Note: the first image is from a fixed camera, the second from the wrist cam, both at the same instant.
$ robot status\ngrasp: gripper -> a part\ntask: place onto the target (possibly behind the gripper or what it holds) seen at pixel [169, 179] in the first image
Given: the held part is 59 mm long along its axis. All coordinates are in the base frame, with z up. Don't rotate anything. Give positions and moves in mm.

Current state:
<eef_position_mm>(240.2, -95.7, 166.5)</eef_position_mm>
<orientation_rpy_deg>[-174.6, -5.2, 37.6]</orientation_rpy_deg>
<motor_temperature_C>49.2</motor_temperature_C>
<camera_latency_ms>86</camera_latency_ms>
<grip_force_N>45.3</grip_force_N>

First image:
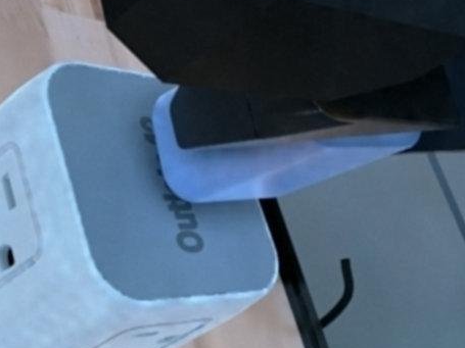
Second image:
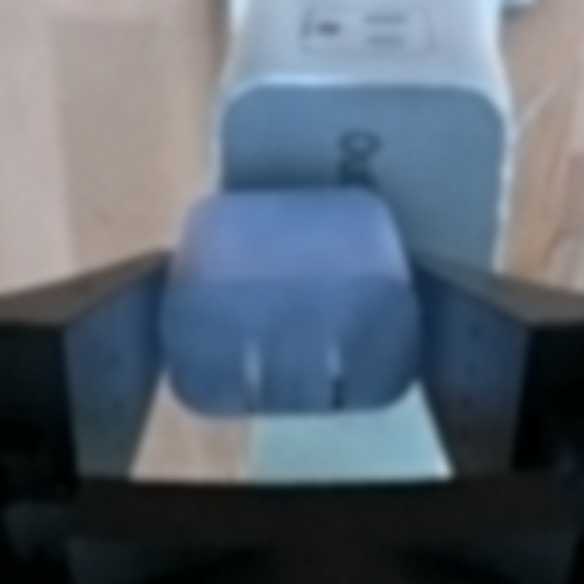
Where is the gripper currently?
(240.2, -95.7, 166.5)

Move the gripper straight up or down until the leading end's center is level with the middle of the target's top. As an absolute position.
(240.2, -95.7, 159.4)
